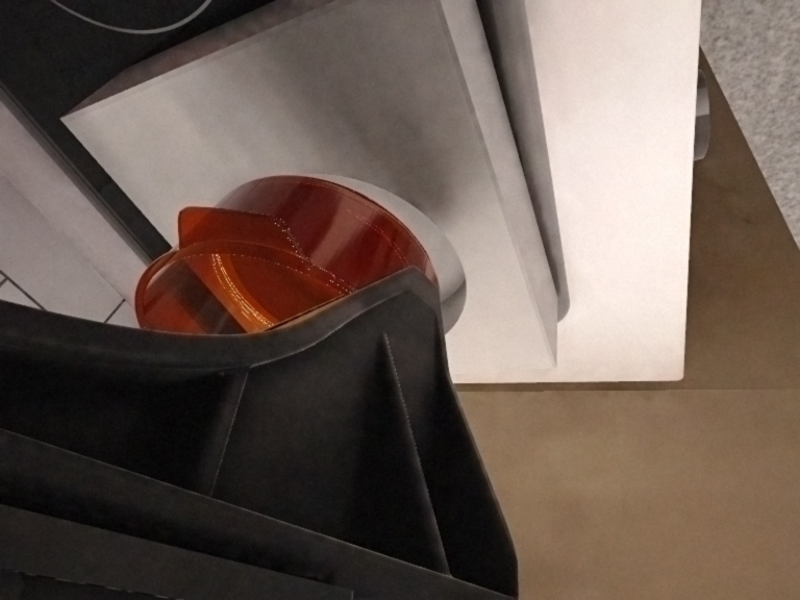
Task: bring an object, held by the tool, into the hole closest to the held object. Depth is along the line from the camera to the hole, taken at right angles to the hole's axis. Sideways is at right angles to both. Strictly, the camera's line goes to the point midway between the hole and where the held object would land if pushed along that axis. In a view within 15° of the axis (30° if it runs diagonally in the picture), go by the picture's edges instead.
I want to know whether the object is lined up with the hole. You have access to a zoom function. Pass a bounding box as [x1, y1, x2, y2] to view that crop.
[120, 0, 600, 480]
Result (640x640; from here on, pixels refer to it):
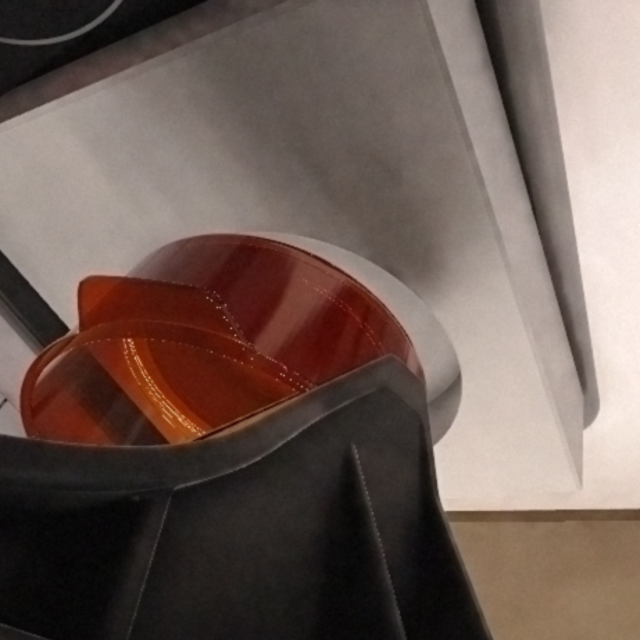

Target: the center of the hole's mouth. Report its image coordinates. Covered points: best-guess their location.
(299, 371)

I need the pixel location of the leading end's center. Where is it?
(272, 369)

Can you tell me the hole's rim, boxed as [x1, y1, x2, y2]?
[144, 231, 461, 472]

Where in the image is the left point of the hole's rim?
(144, 305)

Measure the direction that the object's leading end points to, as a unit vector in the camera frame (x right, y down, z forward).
[0.24, -0.69, 0.69]

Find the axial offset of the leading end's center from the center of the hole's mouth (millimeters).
2.8 mm

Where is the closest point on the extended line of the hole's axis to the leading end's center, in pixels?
(296, 379)

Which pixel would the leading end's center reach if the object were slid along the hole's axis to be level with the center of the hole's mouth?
(275, 361)

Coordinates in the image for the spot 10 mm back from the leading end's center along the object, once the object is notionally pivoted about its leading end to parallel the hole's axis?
(259, 397)

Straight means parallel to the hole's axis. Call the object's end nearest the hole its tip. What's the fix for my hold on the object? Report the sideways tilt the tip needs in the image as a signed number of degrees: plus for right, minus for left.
-2°

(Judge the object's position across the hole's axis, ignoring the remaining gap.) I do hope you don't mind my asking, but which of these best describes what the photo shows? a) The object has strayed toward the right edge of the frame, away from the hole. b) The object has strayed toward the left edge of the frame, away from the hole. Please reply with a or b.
b

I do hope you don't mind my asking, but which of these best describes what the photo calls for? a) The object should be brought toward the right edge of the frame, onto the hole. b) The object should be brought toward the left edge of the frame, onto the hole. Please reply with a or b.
a

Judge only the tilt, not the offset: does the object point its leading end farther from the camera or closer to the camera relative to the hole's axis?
farther

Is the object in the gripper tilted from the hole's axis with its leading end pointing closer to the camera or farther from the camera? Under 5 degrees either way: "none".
none
